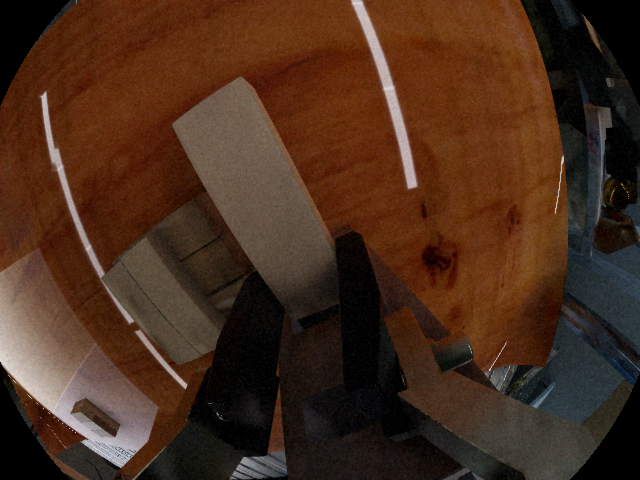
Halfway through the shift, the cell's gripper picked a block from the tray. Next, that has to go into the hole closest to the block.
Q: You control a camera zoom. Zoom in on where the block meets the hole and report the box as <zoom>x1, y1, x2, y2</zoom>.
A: <zoom>160, 0, 490, 330</zoom>
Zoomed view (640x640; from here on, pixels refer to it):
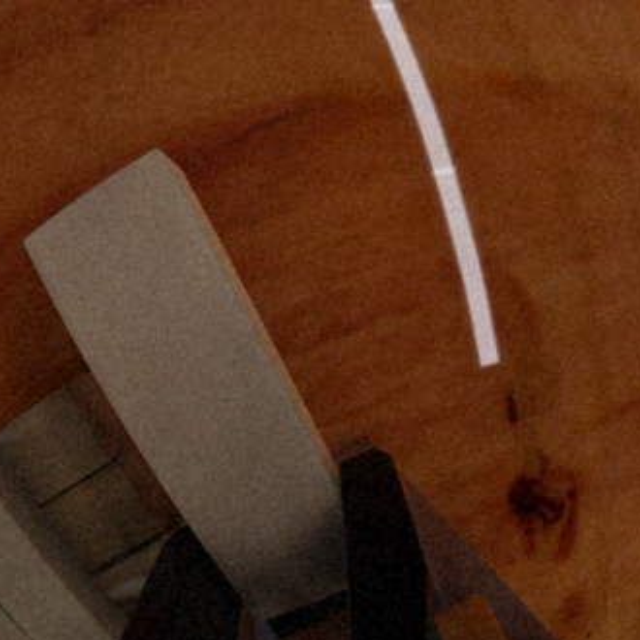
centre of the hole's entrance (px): [308, 600]
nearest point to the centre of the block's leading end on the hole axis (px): [290, 572]
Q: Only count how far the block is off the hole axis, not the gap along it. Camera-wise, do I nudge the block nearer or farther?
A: farther
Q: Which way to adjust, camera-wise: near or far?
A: Far.
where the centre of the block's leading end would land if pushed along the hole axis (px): [333, 606]
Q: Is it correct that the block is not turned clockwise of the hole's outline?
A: No
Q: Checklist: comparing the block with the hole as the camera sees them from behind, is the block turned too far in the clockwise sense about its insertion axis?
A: Yes
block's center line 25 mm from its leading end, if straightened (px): [253, 467]
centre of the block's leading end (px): [316, 577]
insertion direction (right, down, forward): [0.42, 0.82, 0.38]
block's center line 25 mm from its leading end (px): [251, 468]
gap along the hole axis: 0.0083 m
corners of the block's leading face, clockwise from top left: [262, 576], [369, 531], [381, 576], [258, 624]
